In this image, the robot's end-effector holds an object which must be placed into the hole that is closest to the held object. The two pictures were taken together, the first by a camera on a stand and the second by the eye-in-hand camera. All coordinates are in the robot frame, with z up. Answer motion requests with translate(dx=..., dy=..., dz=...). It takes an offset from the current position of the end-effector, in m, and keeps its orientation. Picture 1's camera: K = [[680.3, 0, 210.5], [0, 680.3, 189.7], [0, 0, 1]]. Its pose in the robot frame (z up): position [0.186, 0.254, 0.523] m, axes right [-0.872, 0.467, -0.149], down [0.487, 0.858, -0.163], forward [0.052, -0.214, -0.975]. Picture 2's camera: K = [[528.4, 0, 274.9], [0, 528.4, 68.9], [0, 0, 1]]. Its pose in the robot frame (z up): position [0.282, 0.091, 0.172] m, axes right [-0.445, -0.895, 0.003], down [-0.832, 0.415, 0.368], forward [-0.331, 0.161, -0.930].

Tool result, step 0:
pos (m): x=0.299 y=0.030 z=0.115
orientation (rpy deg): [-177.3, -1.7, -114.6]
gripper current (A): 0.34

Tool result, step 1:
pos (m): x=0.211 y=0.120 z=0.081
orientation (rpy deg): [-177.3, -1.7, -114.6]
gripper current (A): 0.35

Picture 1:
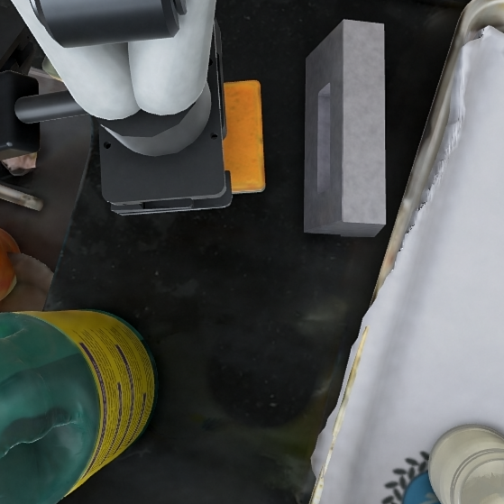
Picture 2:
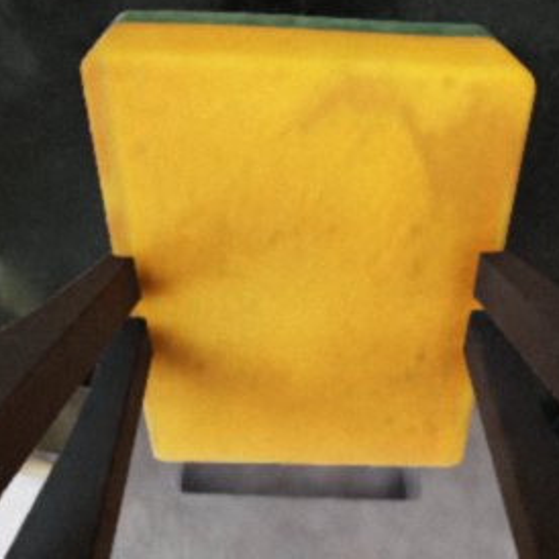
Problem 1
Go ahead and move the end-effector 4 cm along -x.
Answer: translate(dx=-0.040, dy=0.000, dz=0.000)
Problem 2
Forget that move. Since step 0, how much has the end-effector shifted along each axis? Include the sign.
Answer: x=-0.088 y=0.090 z=-0.034
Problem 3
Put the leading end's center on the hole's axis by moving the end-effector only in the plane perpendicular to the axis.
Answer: translate(dx=0.000, dy=-0.003, dz=-0.004)
